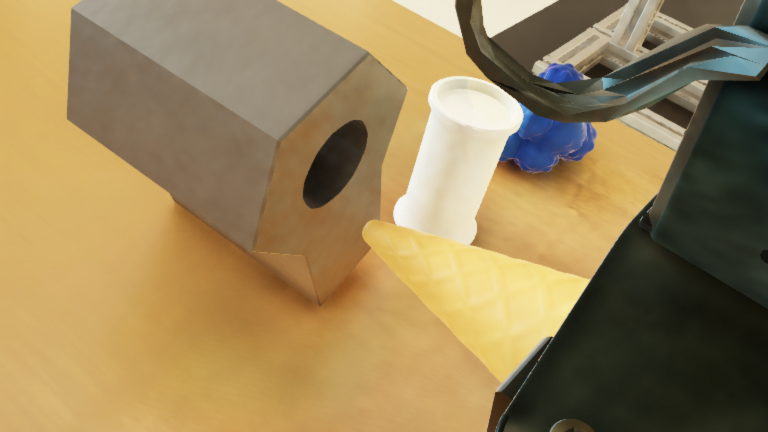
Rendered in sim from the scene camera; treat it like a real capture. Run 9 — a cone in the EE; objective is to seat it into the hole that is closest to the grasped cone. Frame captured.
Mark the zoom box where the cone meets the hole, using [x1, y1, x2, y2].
[320, 60, 690, 430]
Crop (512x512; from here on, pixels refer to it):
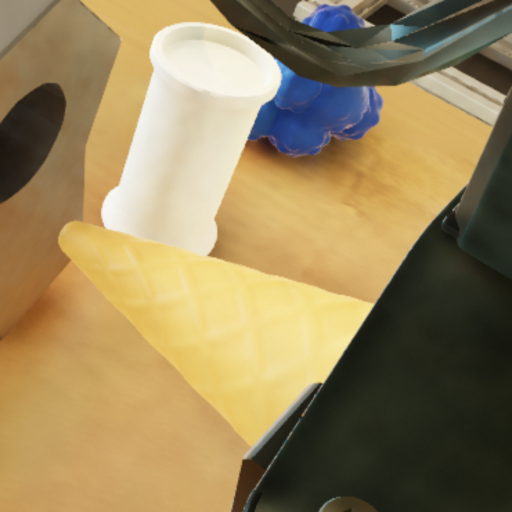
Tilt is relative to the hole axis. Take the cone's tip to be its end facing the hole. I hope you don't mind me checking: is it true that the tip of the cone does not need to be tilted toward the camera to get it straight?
No
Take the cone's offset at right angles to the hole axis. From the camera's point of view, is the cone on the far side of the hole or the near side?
The far side
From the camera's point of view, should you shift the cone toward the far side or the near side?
The near side
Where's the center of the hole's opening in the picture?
(22, 145)
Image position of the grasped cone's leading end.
(63, 231)
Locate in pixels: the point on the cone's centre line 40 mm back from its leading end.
(265, 352)
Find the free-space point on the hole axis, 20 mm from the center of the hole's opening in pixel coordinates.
(120, 207)
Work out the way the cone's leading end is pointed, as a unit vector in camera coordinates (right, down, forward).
[-0.78, -0.45, 0.44]
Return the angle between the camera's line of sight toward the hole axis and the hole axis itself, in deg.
66°
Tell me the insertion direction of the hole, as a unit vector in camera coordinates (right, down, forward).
[-0.80, -0.51, 0.32]
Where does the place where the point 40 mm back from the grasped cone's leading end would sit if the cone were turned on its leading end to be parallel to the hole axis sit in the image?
(265, 364)
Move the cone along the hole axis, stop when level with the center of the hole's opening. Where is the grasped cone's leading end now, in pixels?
(11, 196)
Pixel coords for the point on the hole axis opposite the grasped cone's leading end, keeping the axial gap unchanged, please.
(77, 180)
